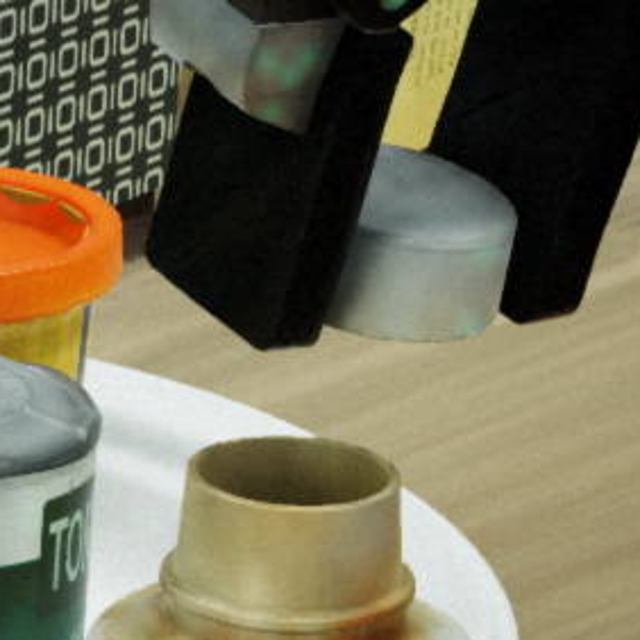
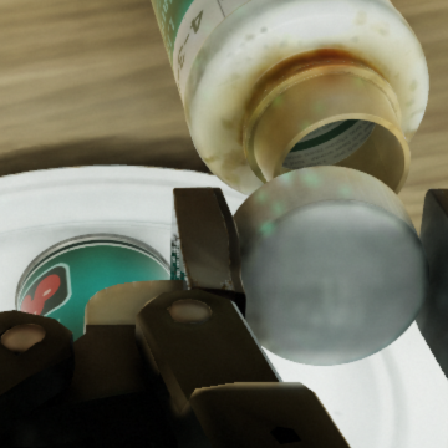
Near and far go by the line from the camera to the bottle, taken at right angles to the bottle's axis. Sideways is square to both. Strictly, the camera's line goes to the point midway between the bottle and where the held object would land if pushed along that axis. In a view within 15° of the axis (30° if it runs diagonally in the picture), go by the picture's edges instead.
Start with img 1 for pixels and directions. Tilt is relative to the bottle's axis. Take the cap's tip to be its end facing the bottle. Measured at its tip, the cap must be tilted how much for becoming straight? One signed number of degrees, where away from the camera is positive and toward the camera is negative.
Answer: -4°

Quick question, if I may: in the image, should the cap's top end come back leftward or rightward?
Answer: It should come back 10° leftward.

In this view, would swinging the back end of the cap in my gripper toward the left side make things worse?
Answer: No

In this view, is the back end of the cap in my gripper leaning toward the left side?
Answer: No

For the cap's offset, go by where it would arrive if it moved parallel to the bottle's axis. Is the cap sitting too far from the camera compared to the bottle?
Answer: Yes

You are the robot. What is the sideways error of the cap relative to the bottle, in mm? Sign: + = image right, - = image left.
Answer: +6.0 mm
